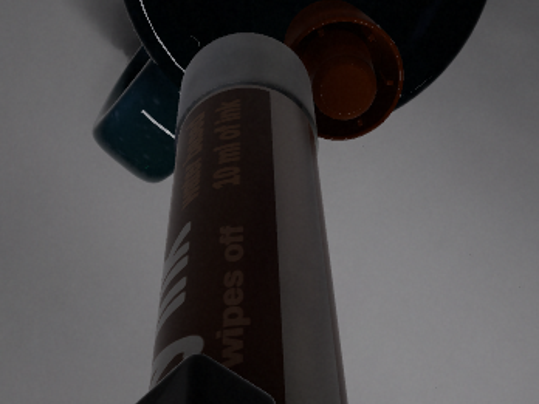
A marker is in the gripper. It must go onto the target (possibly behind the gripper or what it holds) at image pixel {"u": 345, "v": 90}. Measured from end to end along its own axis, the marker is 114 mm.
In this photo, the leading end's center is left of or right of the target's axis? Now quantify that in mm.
left, 14 mm

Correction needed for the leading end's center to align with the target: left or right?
right

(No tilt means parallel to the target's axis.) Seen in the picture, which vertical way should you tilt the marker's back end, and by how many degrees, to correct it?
Up, 9°

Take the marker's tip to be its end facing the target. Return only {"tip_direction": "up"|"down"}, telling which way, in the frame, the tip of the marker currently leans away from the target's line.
{"tip_direction": "up"}

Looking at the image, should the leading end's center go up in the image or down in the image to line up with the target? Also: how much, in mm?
0 mm
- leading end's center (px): (246, 95)
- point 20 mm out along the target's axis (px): (359, 131)
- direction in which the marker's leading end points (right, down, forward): [0.00, -0.61, 0.79]
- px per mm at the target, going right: 7.1
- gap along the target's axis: 3 mm
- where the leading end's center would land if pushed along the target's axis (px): (246, 89)
